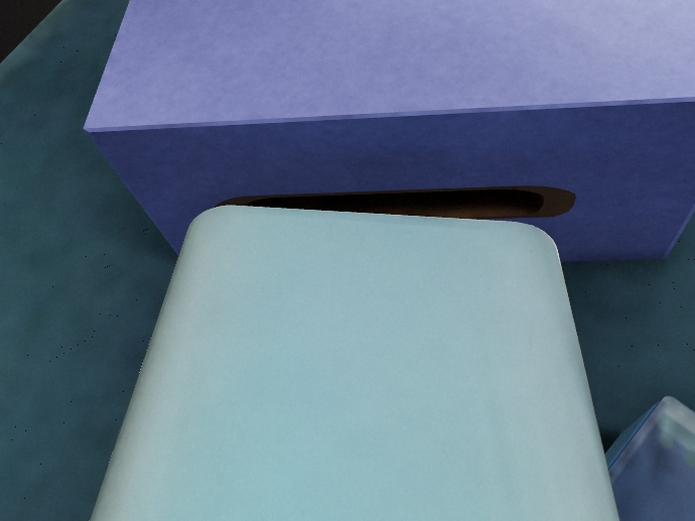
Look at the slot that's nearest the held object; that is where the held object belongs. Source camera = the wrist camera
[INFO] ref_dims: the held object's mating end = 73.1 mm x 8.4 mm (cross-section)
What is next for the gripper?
Tilt the held object's rear end 12° away from the viewer, pivoting on its leading end. Turn it 9° anticlockwise, as seen from its rear end. Shift the held object 3.8 mm to the right and 24.2 mm away from the viewer. Then slide it straight in.
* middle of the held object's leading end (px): (372, 218)
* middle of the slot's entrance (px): (389, 206)
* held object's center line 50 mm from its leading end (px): (364, 456)
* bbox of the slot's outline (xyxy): [245, 189, 544, 223]
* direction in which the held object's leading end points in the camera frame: [0.03, -0.73, 0.69]
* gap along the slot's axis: 19.6 mm
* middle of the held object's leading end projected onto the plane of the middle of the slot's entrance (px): (375, 144)
